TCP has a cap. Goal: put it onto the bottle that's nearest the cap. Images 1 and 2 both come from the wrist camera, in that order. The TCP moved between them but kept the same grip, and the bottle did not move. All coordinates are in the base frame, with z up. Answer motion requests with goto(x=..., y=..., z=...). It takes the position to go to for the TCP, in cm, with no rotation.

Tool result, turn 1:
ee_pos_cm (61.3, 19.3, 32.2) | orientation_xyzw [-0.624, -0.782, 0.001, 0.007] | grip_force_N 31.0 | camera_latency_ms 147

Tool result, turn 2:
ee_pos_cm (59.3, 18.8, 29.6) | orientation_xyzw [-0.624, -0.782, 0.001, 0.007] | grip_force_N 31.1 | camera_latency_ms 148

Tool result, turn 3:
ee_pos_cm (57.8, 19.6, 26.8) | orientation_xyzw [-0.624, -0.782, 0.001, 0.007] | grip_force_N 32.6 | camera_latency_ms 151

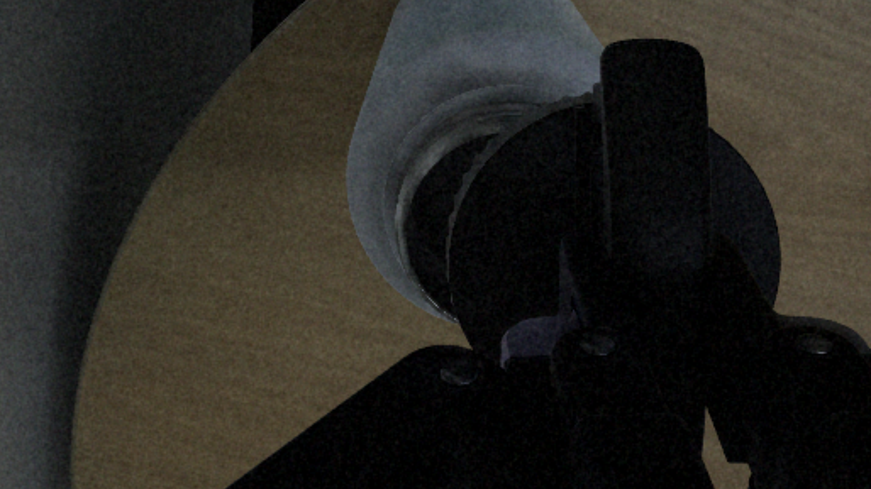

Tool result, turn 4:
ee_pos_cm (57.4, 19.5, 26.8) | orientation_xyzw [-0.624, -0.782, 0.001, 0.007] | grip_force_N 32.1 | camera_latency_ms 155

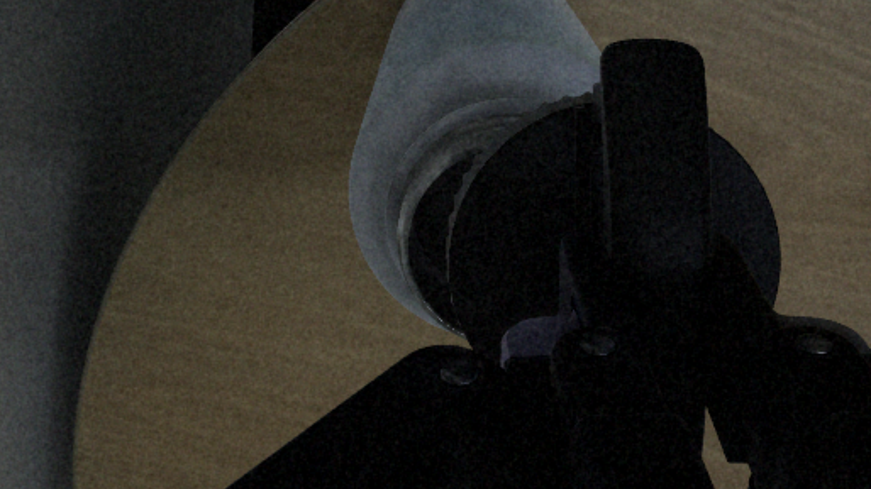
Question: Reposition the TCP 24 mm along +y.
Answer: goto(x=57.4, y=21.9, z=26.8)
